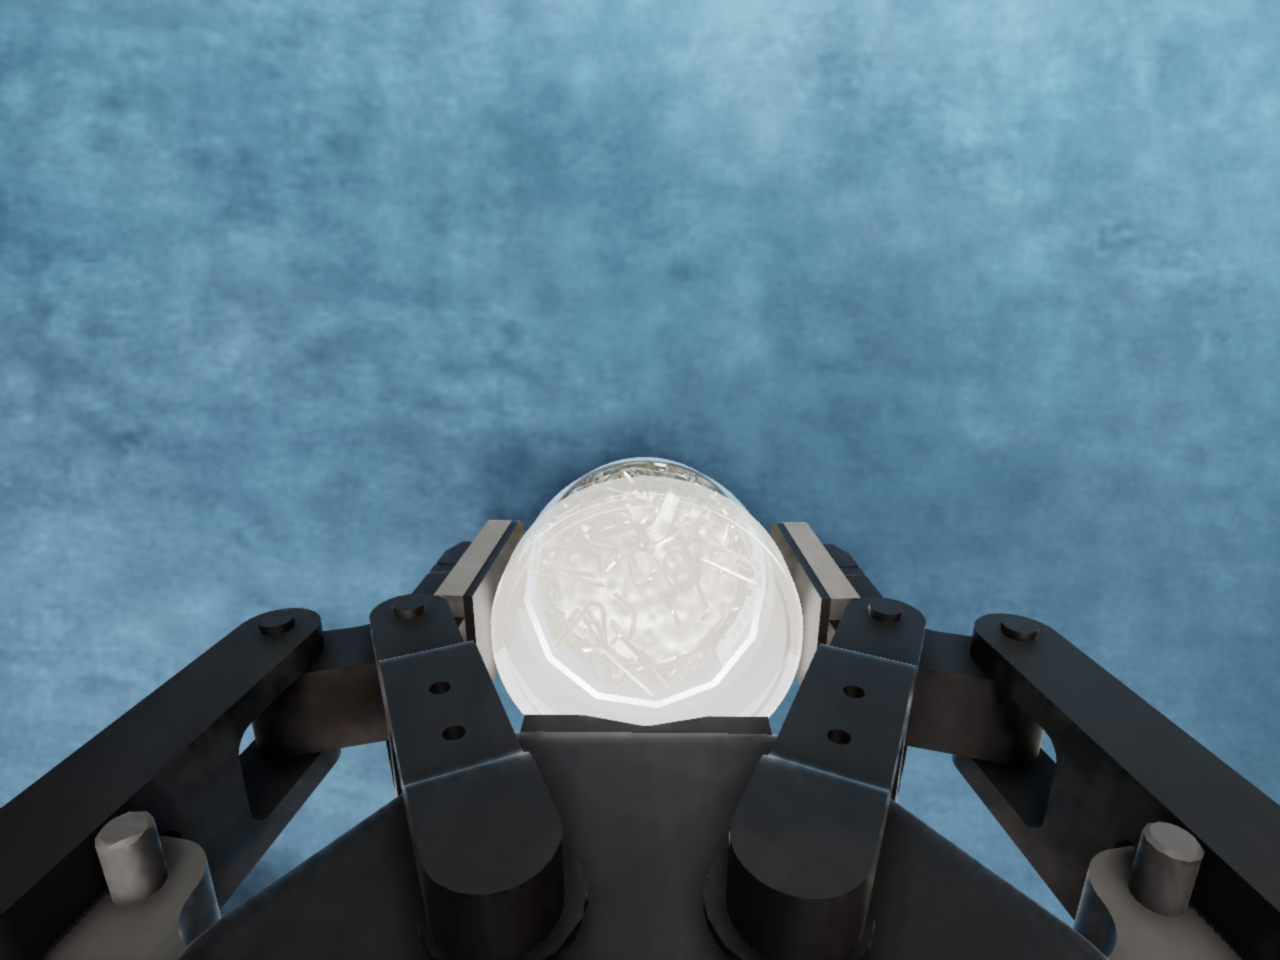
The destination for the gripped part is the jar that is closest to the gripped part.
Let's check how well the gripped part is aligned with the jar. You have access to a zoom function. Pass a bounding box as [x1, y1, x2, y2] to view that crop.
[400, 380, 970, 950]
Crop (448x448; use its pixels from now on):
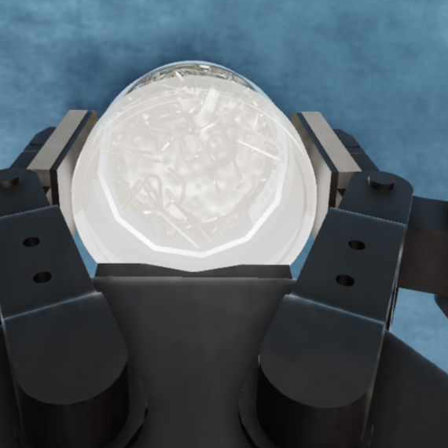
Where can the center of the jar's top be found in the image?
[192, 164]
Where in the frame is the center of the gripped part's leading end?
[193, 186]
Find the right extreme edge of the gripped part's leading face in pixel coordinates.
[310, 187]
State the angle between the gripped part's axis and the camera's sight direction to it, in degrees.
28°
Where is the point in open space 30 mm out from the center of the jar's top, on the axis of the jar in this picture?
[193, 191]
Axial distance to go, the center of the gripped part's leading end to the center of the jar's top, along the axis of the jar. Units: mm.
Can't tell exactly when looking along the axis: about 0 to 14 mm. A side view would settle it.
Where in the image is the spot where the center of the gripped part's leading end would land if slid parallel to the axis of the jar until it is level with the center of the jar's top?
[193, 175]
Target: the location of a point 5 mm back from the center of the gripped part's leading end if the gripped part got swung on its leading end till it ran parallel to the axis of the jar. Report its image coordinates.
[194, 191]
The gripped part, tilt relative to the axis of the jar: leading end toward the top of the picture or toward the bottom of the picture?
Up
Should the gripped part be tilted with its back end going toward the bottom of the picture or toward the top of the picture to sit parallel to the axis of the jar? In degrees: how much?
Up, 15°
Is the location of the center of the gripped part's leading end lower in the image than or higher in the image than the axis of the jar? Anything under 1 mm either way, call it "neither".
Lower
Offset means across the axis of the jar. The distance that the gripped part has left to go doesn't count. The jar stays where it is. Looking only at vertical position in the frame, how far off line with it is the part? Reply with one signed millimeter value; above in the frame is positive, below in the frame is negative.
-3.1 mm
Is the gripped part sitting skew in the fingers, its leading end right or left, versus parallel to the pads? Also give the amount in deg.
0°
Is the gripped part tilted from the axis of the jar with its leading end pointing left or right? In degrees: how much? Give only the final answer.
Right, 1°
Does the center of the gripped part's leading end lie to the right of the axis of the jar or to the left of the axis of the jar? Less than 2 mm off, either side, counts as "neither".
neither
